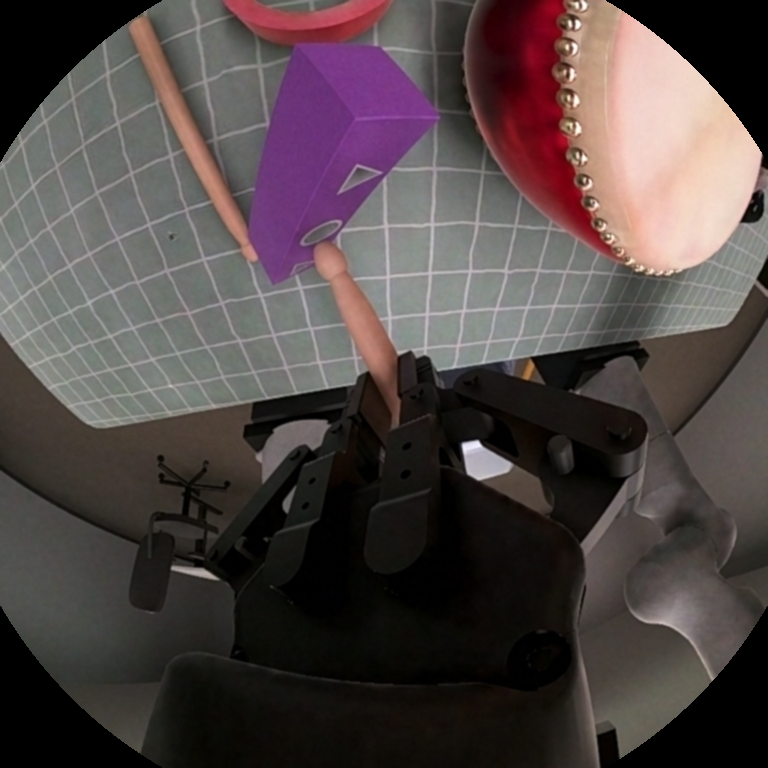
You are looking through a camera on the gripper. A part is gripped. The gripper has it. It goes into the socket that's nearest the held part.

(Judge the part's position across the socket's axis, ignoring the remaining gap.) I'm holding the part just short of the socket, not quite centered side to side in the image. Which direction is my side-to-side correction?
Rightward.
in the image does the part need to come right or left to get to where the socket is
right
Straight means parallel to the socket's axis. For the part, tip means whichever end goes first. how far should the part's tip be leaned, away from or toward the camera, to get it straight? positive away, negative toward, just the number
-5.2°
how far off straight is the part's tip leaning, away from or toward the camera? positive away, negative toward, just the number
+5.2°
